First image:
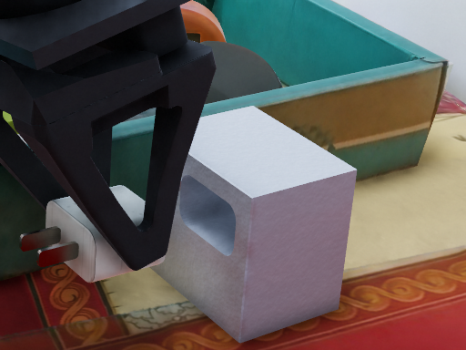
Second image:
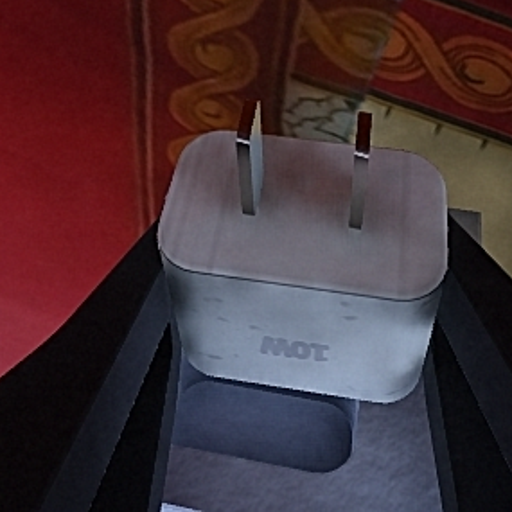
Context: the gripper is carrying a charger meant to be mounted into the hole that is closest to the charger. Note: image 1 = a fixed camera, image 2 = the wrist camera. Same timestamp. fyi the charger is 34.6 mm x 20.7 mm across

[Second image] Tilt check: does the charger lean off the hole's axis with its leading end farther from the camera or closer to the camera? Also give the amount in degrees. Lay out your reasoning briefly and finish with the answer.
If it were straight, the charger would be seen about 27° from end-on
It's seen about 25° from end-on
Its rear end leans 27 - 25 = 2° closer to the camera, so its leading end points farther from the camera
Answer: Farther, 2°
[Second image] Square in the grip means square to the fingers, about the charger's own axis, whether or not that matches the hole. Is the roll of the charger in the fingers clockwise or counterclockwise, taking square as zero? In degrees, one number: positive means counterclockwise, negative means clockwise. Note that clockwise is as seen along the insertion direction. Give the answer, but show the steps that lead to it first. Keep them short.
Across its leading end, its midline runs from [191, 303] to [421, 337]
Square in the fingers, that would run from [188, 318] to [420, 321]
So it's rolled about 8° clockwise
Answer: -8
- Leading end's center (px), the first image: [141, 223]
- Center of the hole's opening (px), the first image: [206, 214]
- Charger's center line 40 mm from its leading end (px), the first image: [44, 247]
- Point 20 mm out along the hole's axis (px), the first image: [161, 227]
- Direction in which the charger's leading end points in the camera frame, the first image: [0.80, -0.19, 0.57]
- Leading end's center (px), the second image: [303, 320]
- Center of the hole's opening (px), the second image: [253, 388]
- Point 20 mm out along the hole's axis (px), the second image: [249, 331]
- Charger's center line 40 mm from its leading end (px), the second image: [304, 157]
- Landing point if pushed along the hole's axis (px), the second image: [301, 387]
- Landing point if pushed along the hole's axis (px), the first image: [194, 209]
